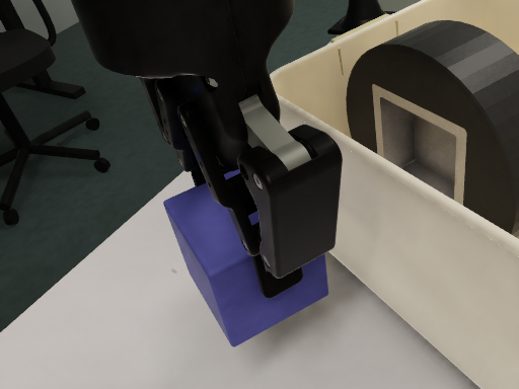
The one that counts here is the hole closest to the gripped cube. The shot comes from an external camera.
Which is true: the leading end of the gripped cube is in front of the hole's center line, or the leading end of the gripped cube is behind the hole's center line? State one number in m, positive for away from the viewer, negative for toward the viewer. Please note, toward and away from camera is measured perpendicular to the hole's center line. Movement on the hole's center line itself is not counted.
-0.0025

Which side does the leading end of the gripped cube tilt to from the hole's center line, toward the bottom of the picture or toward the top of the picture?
down

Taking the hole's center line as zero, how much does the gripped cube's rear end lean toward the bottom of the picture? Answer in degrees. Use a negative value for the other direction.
-2

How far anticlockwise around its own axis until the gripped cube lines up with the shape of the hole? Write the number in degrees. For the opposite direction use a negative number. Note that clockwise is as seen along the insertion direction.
4

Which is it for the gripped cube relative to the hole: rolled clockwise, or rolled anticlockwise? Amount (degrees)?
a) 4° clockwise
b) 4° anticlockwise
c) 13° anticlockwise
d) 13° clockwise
a
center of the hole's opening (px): [416, 158]
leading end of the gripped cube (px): [295, 224]
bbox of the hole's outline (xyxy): [379, 96, 456, 221]
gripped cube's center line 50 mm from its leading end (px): [213, 266]
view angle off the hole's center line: 58°
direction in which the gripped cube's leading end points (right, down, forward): [0.87, -0.41, 0.27]
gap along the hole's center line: 0.0852 m
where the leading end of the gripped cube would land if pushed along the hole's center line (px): [418, 157]
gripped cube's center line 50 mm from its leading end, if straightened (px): [214, 269]
